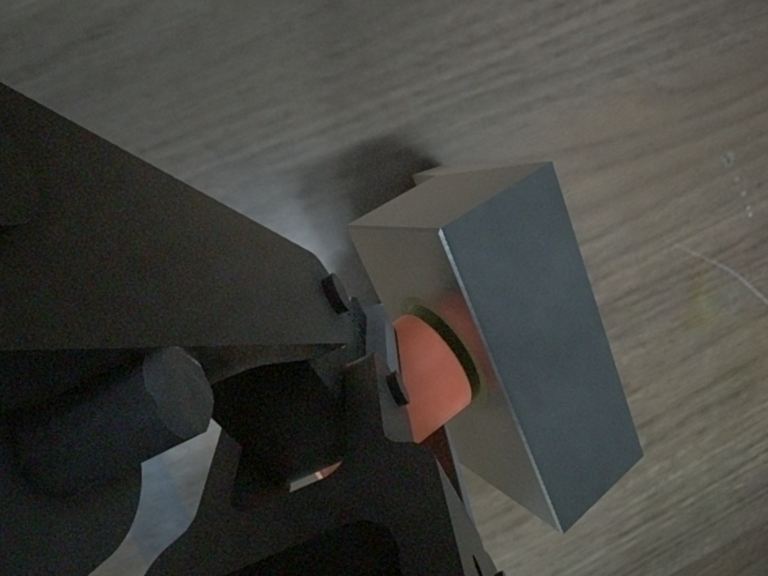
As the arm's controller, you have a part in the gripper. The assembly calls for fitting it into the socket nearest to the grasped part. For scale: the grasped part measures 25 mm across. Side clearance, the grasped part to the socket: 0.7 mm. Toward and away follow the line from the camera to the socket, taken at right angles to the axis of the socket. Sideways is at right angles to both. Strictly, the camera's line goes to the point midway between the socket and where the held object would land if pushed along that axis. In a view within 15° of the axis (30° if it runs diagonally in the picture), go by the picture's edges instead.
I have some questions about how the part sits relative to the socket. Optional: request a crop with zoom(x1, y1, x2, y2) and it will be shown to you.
zoom(340, 250, 520, 430)
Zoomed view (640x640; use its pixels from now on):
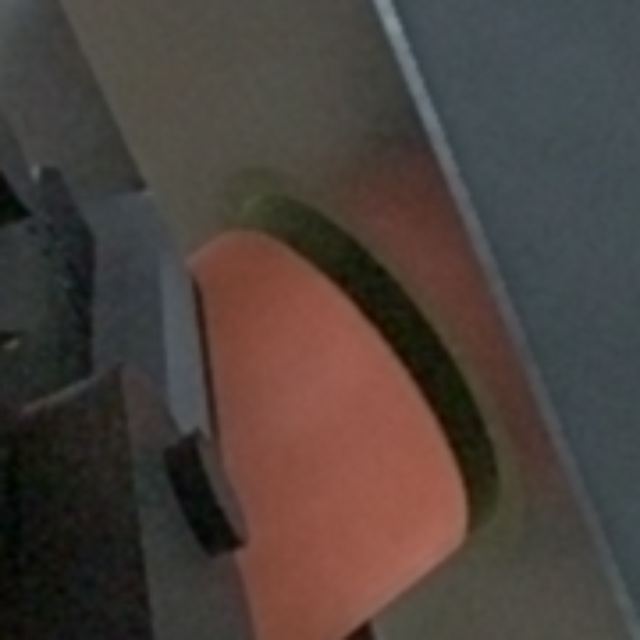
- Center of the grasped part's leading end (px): [336, 389]
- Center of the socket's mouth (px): [359, 364]
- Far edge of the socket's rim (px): [305, 403]
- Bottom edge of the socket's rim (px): [479, 530]
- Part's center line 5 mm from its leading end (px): [277, 433]
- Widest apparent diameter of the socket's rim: 402 px
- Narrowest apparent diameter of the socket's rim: 148 px
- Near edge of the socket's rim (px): [425, 316]
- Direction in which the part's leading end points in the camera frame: [0.79, -0.52, 0.32]
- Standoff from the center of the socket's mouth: 3 mm
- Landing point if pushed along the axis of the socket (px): [370, 364]
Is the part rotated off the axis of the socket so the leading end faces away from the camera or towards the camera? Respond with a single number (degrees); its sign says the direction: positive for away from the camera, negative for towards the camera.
-1.9
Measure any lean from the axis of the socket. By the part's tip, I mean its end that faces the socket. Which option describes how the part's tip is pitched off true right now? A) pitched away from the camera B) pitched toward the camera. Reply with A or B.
B
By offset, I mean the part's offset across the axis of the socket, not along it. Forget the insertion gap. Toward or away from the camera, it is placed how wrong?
Too much toward the camera
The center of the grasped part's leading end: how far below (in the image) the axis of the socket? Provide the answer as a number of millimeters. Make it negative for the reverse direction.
0
